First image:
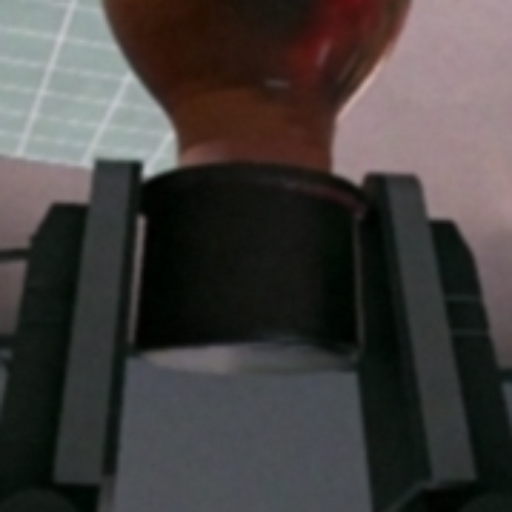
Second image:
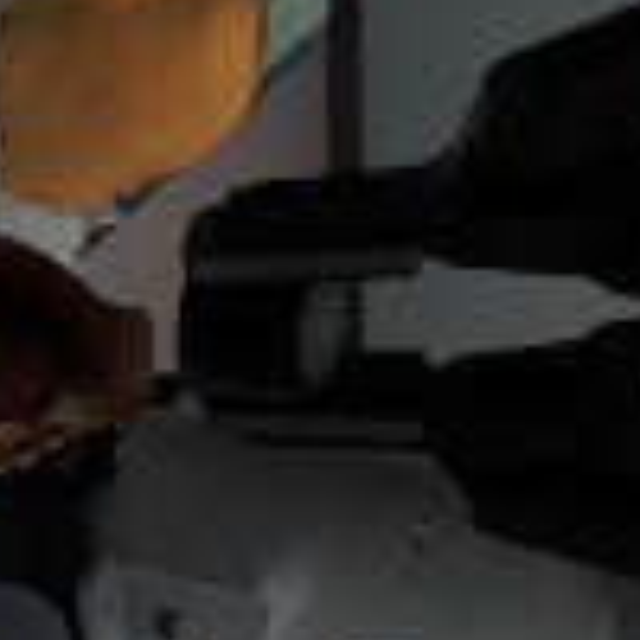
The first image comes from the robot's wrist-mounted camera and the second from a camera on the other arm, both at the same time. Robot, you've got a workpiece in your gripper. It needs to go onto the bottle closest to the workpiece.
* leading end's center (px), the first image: [251, 197]
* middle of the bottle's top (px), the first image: [254, 167]
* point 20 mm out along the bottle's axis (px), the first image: [253, 298]
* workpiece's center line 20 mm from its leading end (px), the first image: [247, 353]
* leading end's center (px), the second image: [205, 319]
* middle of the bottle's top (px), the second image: [133, 365]
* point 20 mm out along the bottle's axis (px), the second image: [240, 372]
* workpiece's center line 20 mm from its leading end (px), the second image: [317, 324]
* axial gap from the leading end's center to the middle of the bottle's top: 10 mm
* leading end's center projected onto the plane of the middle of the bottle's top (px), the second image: [155, 317]
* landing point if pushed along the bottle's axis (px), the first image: [251, 132]

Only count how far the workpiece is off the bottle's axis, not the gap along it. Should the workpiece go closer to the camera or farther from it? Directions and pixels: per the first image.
Farther

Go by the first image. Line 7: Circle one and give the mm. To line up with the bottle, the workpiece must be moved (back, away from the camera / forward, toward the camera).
Back, away from the camera, 15 mm

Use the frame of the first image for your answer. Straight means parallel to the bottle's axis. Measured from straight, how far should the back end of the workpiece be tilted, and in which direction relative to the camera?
2°, toward the camera

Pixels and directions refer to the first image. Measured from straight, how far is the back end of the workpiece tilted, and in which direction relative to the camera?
2°, away from the camera
